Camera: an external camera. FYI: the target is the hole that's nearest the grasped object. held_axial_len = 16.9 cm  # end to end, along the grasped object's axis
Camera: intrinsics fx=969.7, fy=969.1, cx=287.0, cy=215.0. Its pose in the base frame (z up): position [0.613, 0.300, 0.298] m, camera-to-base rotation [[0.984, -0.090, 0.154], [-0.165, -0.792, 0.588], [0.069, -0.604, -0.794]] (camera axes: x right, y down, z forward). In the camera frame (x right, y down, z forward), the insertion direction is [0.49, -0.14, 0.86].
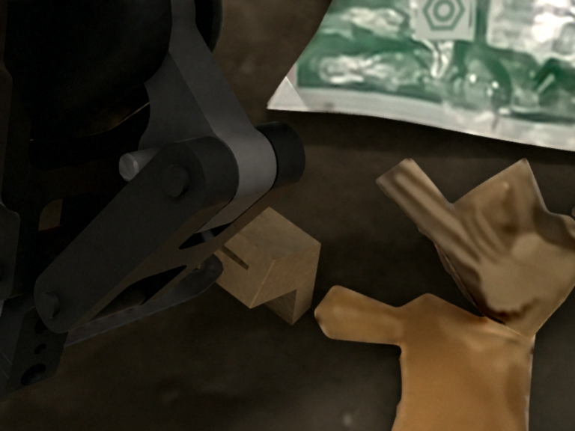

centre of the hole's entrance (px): (221, 247)
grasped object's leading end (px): (213, 254)
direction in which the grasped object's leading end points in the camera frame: [0.64, -0.21, 0.74]
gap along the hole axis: 3.1 mm
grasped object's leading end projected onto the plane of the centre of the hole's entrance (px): (218, 252)

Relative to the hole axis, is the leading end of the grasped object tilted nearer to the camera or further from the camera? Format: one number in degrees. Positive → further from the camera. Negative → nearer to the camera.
-12

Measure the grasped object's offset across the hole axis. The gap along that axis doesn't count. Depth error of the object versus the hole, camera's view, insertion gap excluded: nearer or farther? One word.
farther

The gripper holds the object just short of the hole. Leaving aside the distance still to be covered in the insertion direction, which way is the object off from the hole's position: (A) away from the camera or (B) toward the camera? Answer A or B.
A

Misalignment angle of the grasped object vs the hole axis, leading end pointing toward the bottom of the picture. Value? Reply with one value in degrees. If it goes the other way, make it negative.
-1

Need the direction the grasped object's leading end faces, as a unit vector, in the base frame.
[0.76, 0.49, -0.41]

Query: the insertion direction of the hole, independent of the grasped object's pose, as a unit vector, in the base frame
[0.62, 0.54, -0.57]

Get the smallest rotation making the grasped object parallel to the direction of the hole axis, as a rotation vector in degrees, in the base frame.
[-3, 10, 6]

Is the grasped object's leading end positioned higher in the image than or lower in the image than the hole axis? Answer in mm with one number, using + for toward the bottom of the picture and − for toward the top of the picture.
1.3

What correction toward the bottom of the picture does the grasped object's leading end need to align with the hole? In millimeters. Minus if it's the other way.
-1.3
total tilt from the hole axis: 12 degrees
